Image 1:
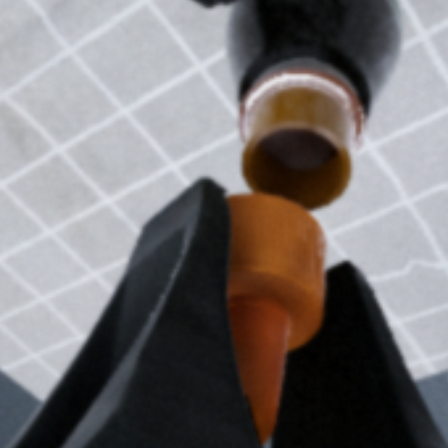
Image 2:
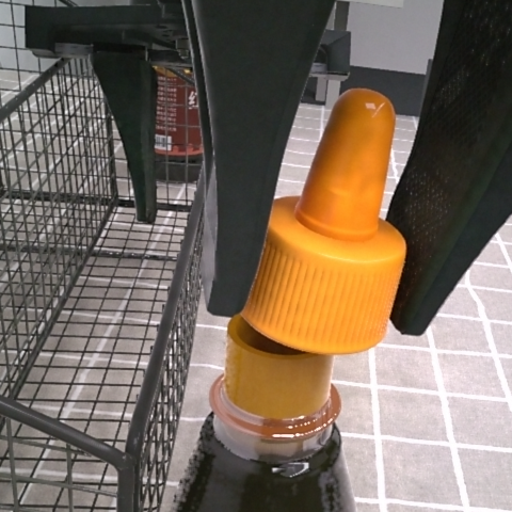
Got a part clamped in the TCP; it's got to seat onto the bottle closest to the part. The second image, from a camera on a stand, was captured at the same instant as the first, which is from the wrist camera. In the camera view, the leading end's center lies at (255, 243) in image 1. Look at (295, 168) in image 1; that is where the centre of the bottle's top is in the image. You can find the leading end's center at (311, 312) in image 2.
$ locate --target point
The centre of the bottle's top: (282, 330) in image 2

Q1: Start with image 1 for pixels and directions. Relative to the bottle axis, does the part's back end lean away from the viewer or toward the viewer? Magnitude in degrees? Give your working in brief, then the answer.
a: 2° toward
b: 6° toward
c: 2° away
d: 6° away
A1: If it were straight, the part would be seen about 42° from end-on
It's seen about 48° from end-on
Its back end leans 48 - 42 = 6° away from the viewer, so its leading end points toward the viewer
Final answer: d

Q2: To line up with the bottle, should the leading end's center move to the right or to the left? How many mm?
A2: right, 6.3 mm

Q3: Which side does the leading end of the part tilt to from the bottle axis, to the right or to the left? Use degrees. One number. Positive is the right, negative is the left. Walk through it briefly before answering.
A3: Leading end at (255, 243)
30 mm back along its center line: (245, 362)
If it were straight, that would be at (234, 351)
The difference has a component of 12.0 px to the right
At about 5.35 px/mm, that's 12.0 / 5.35 = 2.2 mm
Its back end leans asin(2.2 / 30) = 4° that way, so its leading end points to the left
Final answer: -4

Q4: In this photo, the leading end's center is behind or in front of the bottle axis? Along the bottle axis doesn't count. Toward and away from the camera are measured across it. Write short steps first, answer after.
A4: Image 1: leading end at (255, 243), bottle at (295, 168)
Image 2: leading end at (311, 312), bottle at (282, 330)
Let g be the gap along the axis, d the offset away from image 1's camera, and s the offset to the right in image 1
s ≈ -6.3 mm
In image 1 it looks 17.6 mm out along the axis: 0.58 g + 0.81 d + 0.03 s = 17.6
In image 2 it looks 4.2 mm out along the axis: 0.87 g - 0.33 d + 0.38 s = 4.2
Solving: g = 12.5 mm, d = 13.0 mm
Final answer: behind
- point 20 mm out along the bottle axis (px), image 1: (288, 225)
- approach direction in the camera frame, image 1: [0.13, -0.58, 0.80]
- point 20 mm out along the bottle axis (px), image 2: (290, 250)
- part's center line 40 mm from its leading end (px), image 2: (360, 124)
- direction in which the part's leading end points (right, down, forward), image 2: [-0.25, 0.84, 0.48]
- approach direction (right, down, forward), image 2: [-0.13, 0.87, 0.48]
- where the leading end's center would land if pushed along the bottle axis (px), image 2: (305, 363)
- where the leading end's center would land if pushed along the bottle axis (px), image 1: (261, 208)

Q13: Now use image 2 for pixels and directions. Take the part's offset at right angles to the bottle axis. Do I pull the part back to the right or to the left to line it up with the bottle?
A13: left

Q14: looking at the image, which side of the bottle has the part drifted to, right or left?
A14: right
